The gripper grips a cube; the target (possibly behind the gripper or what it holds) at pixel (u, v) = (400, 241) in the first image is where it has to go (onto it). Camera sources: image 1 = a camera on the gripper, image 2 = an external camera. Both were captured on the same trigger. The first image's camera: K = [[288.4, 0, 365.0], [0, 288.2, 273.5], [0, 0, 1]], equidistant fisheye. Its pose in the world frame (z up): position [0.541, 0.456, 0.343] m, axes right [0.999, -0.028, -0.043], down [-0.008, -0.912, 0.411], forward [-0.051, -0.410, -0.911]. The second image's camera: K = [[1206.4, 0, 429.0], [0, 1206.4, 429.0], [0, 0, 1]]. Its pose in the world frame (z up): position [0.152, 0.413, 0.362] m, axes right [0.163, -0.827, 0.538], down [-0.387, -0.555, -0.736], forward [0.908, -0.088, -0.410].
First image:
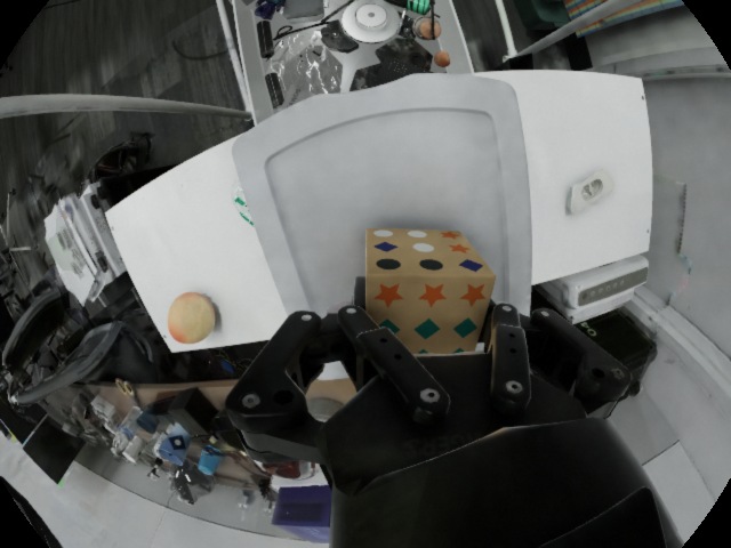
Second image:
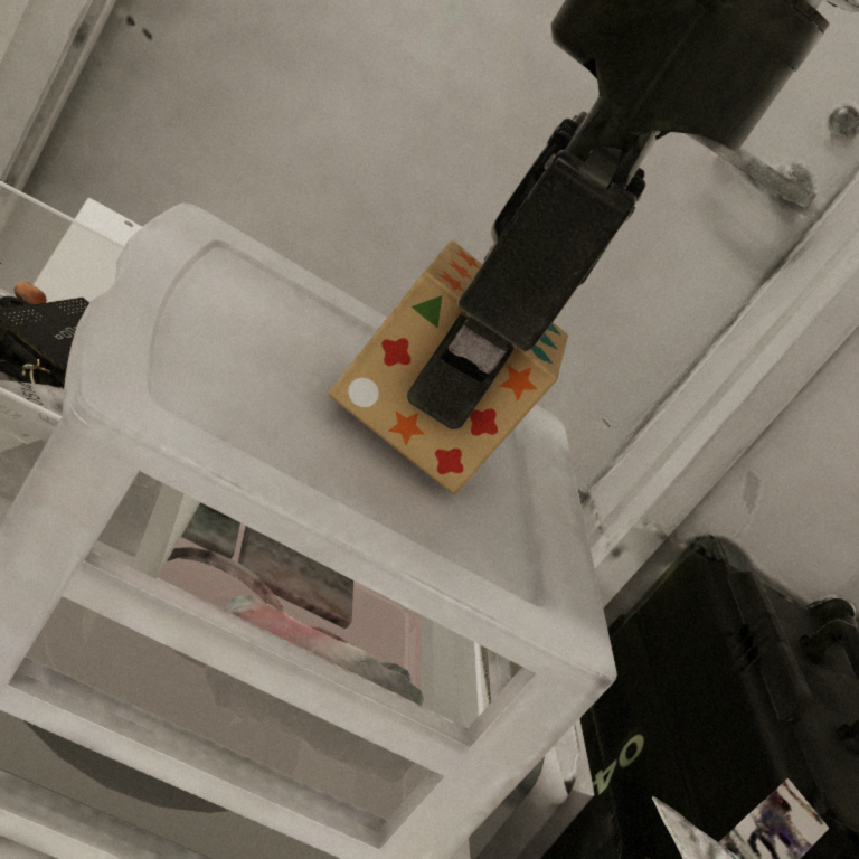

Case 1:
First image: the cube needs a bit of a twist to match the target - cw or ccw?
ccw
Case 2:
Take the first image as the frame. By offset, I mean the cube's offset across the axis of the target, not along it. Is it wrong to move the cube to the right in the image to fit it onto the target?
Yes
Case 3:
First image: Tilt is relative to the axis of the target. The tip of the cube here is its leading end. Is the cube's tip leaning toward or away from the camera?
It's leaning toward the camera.
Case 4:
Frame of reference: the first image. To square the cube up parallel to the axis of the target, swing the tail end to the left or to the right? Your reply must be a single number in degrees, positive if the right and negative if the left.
-1
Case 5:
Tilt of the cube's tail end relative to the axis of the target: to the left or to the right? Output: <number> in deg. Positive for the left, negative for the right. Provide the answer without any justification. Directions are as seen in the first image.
-1
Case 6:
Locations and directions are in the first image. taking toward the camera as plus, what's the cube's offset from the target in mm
-19.5 mm
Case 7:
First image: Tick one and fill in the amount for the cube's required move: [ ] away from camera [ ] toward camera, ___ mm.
Toward camera, 19.5 mm
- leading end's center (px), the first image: (410, 271)
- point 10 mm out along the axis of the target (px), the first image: (402, 247)
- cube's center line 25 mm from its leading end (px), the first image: (416, 292)
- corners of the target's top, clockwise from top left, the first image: (261, 148), (488, 100), (506, 321), (328, 354)
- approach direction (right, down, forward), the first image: [0.04, -0.41, 0.91]
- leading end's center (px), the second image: (405, 420)
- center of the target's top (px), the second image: (355, 406)
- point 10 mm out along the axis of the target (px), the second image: (369, 386)
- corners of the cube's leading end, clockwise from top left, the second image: (362, 350), (475, 441), (453, 497), (325, 395)
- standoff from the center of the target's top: 3.8 mm
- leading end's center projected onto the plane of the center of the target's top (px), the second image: (400, 427)
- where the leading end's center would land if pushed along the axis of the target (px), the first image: (410, 268)
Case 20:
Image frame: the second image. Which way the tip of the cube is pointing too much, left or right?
It points too much to the left.
